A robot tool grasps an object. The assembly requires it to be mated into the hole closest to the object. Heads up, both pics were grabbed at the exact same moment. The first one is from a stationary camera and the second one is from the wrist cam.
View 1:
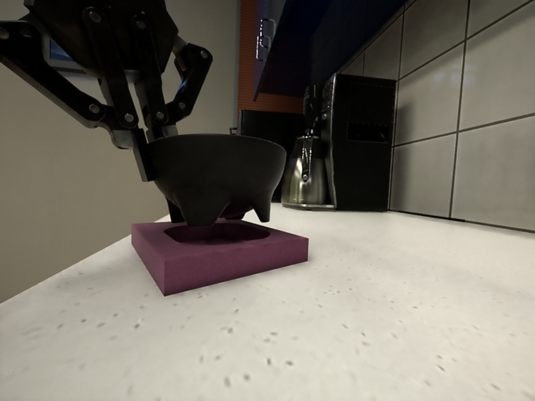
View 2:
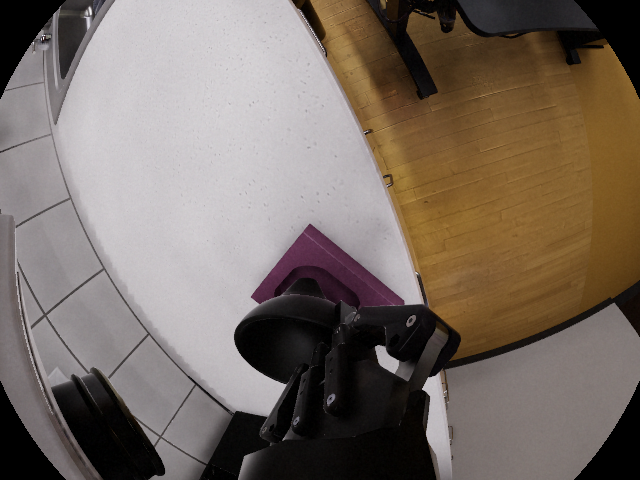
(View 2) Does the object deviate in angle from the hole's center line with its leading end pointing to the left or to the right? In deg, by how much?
left, 6 deg

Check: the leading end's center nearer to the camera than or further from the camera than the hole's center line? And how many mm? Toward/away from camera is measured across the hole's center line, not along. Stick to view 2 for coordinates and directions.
further, 3.3 mm

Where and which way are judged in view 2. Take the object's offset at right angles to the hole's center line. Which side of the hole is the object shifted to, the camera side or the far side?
The far side, 3.3 mm.

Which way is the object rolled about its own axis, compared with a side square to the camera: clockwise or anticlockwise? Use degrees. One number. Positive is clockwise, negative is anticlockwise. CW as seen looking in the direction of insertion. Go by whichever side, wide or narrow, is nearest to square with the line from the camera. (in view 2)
27

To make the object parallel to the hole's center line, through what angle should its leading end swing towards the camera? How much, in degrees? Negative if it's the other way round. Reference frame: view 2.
-3

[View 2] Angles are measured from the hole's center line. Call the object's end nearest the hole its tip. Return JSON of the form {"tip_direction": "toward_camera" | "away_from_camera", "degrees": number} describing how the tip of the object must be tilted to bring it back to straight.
{"tip_direction": "away_from_camera", "degrees": 3}
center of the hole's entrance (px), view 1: (217, 231)
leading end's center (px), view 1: (220, 222)
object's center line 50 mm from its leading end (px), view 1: (219, 167)
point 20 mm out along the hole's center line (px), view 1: (218, 209)
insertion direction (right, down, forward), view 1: [-0.04, 1.00, 0.07]
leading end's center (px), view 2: (313, 310)
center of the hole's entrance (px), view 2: (315, 303)
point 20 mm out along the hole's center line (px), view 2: (310, 316)
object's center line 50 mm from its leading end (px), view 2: (302, 350)
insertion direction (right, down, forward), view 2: [0.25, -0.43, 0.87]
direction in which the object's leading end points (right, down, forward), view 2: [0.17, -0.50, 0.85]
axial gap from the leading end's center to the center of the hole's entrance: 7.8 mm
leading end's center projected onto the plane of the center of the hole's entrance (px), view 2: (315, 305)
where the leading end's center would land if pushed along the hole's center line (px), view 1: (220, 230)
